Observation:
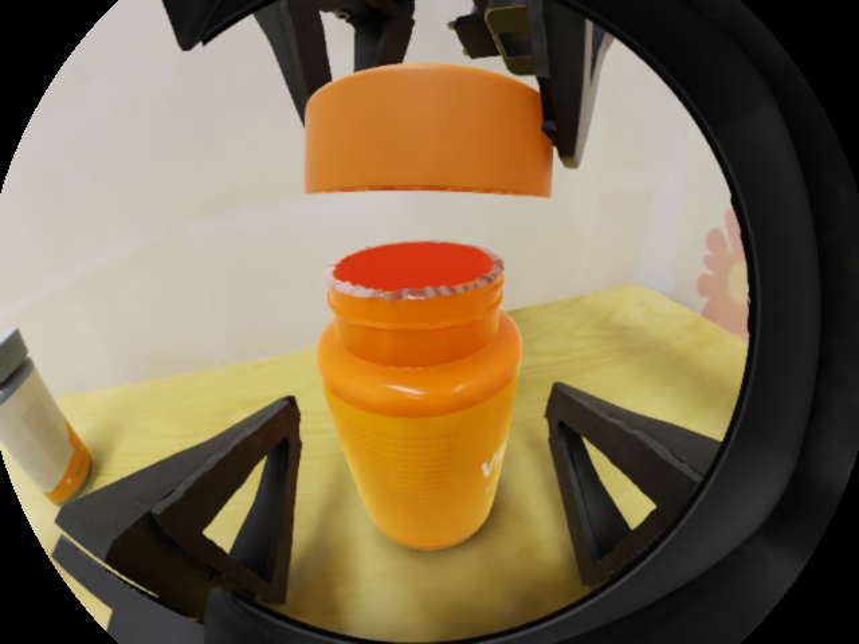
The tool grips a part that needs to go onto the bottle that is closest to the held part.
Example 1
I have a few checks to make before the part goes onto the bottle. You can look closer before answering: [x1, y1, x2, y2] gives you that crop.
[210, 0, 620, 410]
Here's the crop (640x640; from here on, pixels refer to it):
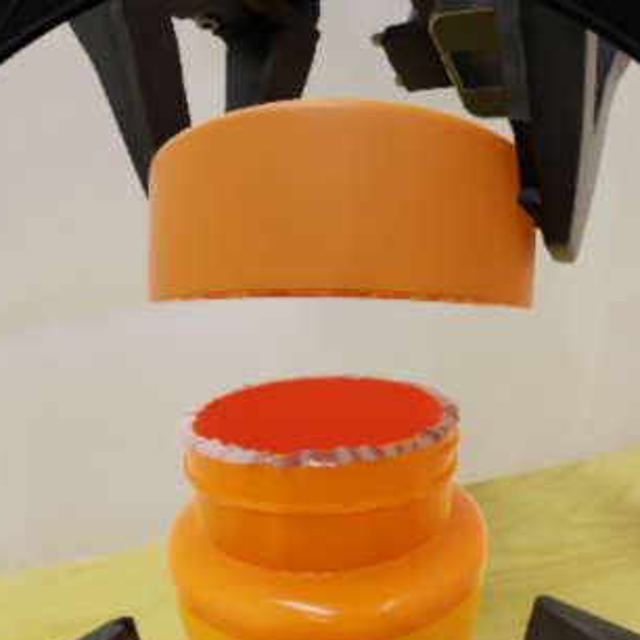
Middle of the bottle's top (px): (319,404)
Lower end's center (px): (340,296)
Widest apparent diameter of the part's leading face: 385 px
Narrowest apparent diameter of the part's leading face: 13 px
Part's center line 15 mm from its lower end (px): (342,189)
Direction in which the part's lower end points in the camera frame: [-0.02, 0.91, 0.41]
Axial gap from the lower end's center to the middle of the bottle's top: 15 mm
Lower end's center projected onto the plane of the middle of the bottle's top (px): (344,403)
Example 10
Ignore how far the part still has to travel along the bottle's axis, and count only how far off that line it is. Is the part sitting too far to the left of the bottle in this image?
No
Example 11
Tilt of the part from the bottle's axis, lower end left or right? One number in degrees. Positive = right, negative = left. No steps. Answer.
-3
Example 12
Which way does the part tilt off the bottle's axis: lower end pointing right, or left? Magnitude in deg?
Left, 3 degrees
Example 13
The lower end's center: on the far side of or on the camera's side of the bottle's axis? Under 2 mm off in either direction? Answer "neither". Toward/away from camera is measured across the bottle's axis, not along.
neither
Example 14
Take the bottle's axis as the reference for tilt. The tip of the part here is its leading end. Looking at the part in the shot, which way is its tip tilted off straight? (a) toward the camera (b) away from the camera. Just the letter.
a
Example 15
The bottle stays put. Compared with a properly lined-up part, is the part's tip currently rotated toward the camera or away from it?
The tip is rotated 4° toward the camera.
